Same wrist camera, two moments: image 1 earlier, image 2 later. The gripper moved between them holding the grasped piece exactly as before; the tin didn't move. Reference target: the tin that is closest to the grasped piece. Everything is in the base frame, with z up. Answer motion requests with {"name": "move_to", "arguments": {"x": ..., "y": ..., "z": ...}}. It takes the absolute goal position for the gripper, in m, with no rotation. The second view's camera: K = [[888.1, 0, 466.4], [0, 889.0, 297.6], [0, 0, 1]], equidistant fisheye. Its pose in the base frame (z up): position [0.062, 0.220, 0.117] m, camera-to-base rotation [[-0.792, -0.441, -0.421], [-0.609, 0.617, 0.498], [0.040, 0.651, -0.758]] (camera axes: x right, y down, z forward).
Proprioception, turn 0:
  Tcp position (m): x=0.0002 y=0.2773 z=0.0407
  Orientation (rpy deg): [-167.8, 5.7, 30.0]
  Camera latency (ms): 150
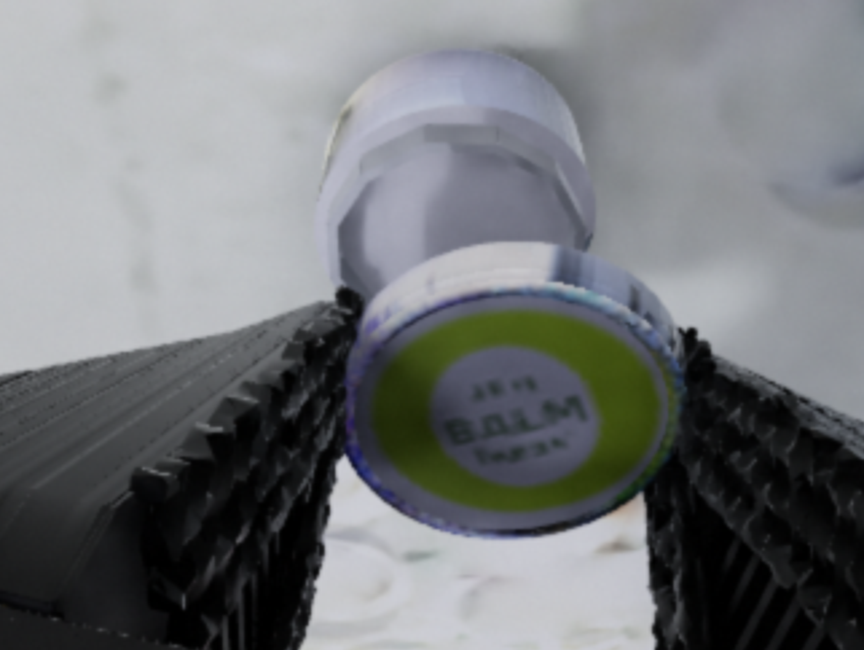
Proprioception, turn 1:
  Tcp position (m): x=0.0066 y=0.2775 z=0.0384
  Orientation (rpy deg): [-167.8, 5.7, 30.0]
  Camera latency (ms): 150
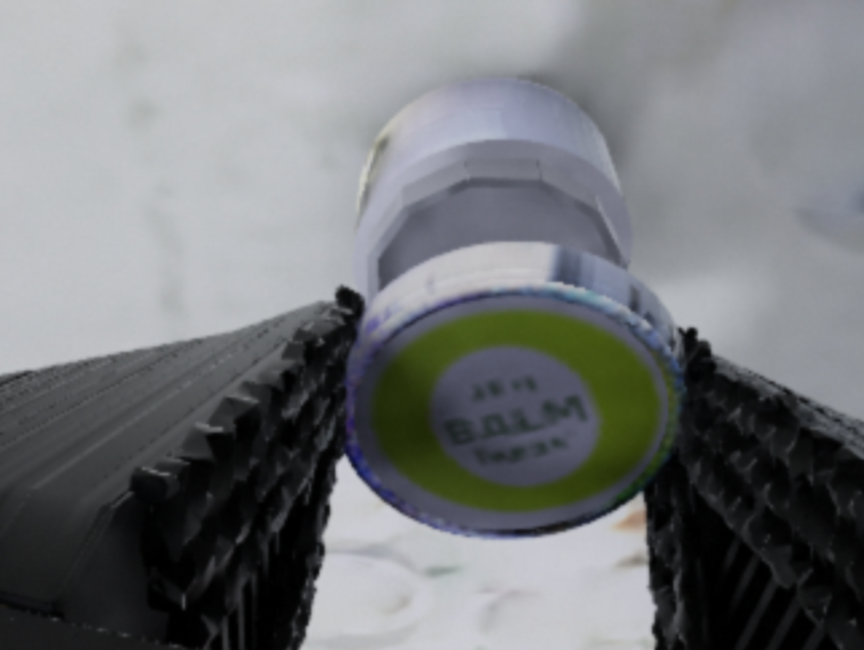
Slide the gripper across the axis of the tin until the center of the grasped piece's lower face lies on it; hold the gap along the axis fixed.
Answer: {"name": "move_to", "arguments": {"x": 0.0070, "y": 0.2780, "z": 0.0384}}
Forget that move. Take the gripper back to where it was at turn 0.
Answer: {"name": "move_to", "arguments": {"x": 0.0002, "y": 0.2773, "z": 0.0407}}
